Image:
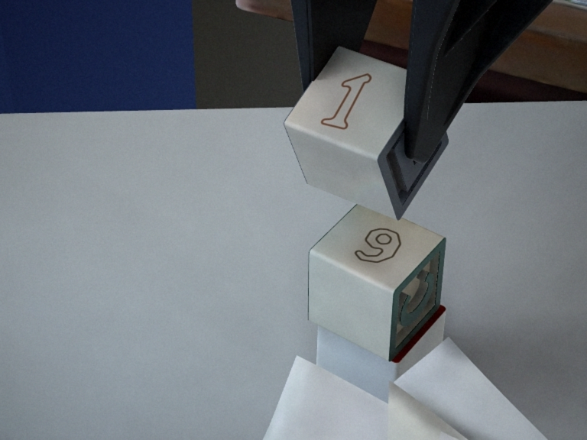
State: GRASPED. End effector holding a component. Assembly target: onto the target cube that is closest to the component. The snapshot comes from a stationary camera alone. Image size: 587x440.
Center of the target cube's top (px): [377, 243]
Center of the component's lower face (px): [378, 164]
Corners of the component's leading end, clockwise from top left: [359, 108], [449, 142], [398, 222], [307, 185]
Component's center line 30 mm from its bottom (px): [359, 102]
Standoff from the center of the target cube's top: 29.9 mm
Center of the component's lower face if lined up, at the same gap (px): [382, 166]
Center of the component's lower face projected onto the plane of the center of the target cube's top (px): [373, 240]
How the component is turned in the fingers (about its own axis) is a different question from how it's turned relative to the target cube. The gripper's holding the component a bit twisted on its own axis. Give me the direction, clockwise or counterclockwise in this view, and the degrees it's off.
Counterclockwise, 2°
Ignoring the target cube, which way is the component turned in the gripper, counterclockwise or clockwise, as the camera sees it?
It's turned counterclockwise in the gripper.
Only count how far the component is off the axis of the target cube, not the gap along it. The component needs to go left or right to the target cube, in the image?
Right
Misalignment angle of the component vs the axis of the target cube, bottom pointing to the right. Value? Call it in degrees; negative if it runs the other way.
12
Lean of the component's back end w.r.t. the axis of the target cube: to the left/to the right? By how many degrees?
Left, 12 deg
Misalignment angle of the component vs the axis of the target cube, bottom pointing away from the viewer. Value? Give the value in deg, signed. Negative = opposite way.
16
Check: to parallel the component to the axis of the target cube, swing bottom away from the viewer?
No
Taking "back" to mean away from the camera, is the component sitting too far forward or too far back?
too far back
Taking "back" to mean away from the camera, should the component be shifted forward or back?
forward
